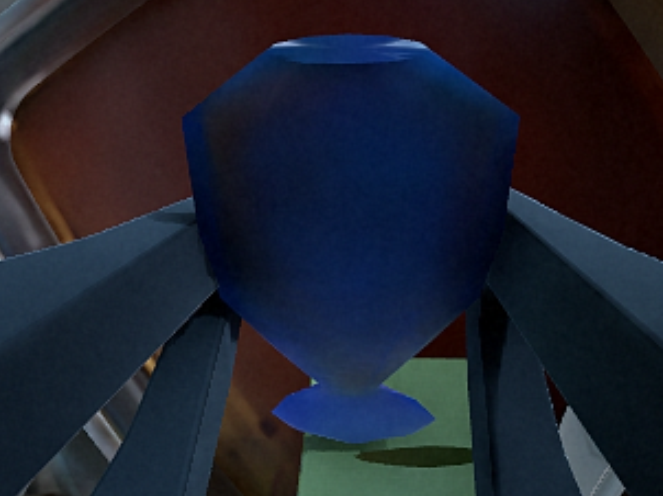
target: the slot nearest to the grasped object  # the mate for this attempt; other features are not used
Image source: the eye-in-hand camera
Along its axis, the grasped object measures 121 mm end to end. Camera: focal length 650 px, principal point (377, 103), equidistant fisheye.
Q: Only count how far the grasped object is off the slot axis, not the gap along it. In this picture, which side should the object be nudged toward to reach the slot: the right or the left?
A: It should be nudged toward the right.

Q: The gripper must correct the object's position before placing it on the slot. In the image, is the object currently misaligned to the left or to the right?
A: To the left

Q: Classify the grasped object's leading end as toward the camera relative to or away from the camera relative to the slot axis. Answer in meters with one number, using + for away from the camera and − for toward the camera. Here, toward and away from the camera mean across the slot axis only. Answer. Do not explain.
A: 0.0022

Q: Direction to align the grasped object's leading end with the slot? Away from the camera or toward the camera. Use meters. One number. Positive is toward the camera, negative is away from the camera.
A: 0.0022

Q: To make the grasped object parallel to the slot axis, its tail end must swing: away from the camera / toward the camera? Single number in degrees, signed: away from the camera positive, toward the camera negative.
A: 9

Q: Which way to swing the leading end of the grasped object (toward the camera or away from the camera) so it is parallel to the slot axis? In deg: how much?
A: 9° toward

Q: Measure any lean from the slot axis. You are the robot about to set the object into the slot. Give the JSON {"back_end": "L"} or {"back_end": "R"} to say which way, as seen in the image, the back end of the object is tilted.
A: {"back_end": "R"}

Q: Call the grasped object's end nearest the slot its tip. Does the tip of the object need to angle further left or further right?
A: Further right
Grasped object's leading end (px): (354, 437)
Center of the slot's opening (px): (428, 456)
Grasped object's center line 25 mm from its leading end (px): (353, 412)
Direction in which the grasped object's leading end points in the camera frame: [-0.03, 0.66, 0.76]
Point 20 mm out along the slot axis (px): (435, 427)
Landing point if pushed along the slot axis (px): (354, 444)
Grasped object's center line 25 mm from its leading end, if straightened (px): (350, 394)
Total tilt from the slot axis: 9°
